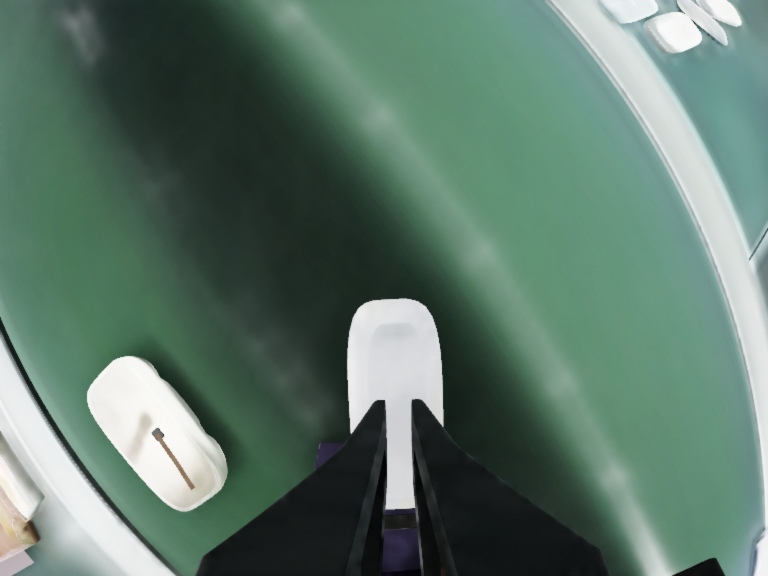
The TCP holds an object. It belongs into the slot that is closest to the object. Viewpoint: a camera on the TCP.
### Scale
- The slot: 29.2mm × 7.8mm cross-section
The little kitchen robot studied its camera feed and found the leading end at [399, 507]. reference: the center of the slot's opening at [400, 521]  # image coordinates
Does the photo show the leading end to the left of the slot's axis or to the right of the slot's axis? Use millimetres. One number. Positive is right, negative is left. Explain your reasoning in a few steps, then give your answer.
Leading end at [399, 507], slot at [400, 521]
Gap along the axis ≈ 3.9 mm
Pushed straight in, it lands at [399, 516]
Its miss has a component of 1.6 px left
Scale that way ≈ 3.02 px/mm
Offset = 1.6 / 3.02 = 0.5 mm
=> -0.5
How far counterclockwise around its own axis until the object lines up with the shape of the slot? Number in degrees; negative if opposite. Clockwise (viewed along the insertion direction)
5
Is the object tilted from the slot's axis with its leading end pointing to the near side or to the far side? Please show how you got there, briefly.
Leading end at [399, 507]
50 mm back along its center line: [394, 362]
If it were straight, that would be at [396, 365]
The difference has a component of 3.0 px to the far side
At about 0.77 px/mm, that's 3.0 / 0.77 = 3.9 mm
Its tail end leans asin(3.9 / 50) = 4° that way, so its leading end points to the near side
=> Near side
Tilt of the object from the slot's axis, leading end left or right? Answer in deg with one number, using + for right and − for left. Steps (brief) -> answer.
Leading end at [399, 507]
50 mm back along its center line: [394, 362]
If it were straight, that would be at [396, 365]
The difference has a component of 2.0 px left
At about 3.35 px/mm, that's 2.0 / 3.35 = 0.6 mm
Its tail end leans asin(0.6 / 50) = 1° that way, so its leading end points right
=> 1
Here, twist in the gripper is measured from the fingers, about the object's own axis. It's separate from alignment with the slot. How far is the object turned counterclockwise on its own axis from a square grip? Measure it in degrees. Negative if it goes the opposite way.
1
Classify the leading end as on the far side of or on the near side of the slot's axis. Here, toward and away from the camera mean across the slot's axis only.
Far side
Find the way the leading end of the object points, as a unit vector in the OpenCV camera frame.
[0.03, 1.00, -0.05]
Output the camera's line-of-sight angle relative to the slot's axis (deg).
53 degrees
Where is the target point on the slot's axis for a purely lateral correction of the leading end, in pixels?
[400, 512]
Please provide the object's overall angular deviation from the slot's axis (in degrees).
5 degrees
